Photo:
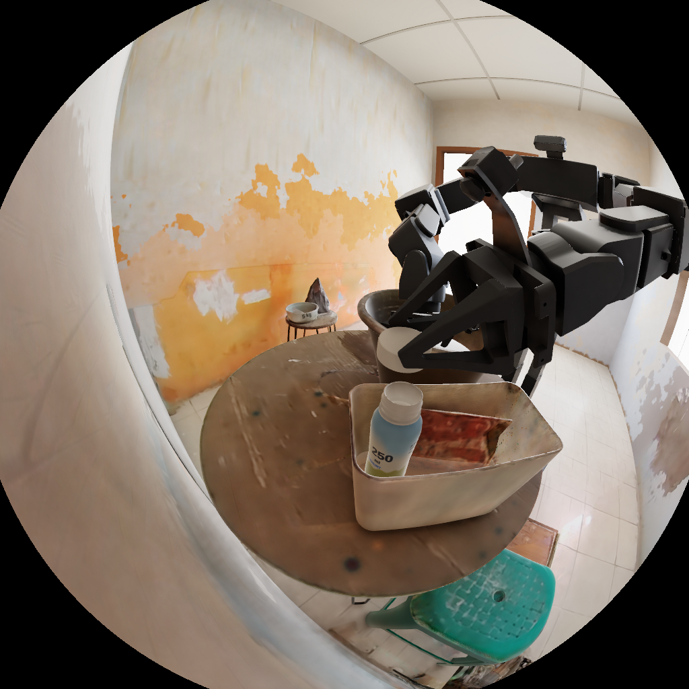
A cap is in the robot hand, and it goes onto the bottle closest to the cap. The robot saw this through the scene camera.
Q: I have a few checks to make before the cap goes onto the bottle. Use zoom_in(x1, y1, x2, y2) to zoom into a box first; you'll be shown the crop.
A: zoom_in(330, 340, 440, 450)
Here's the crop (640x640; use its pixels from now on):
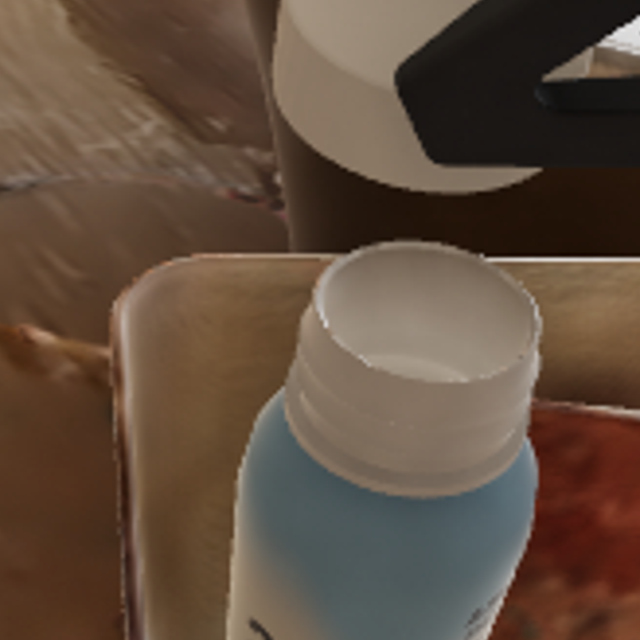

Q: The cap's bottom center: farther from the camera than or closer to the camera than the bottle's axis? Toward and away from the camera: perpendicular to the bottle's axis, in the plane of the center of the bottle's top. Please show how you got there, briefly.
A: Bottom at (423, 91), bottle at (428, 307)
Gap along the axis ≈ 37.3 mm
Pushed straight on, it lands at (384, 309)
Its miss has a component of 9.3 px closer to the camera
Scale that way ≈ 4.16 px/mm
Offset = 9.3 / 4.16 = 2.2 mm
Final answer: closer

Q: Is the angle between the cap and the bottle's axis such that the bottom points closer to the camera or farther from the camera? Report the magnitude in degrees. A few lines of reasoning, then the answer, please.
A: If it were straight, the cap would be seen about 60° from end-on
It's seen about 53° from end-on
Its rear end leans 60 - 53 = 7° closer to the camera, so its bottom points farther from the camera
Final answer: 7 degrees farther

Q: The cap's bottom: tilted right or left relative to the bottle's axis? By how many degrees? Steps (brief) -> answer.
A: Bottom at (423, 91)
10 mm back along its center line: (435, 30)
If it were straight, that would be at (434, 24)
The difference has a component of 2.5 px right
At about 7.65 px/mm, that's 2.5 / 7.65 = 0.3 mm
Its rear end leans asin(0.3 / 10) = 2° that way, so its bottom points left
Final answer: 2 degrees left

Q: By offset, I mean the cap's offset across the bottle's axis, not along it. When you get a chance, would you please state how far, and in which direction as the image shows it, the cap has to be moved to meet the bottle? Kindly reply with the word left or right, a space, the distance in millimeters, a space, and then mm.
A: right 6.3 mm
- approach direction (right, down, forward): [-0.03, 0.88, 0.48]
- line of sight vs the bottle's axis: 52 degrees
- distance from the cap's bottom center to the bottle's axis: 6.7 mm
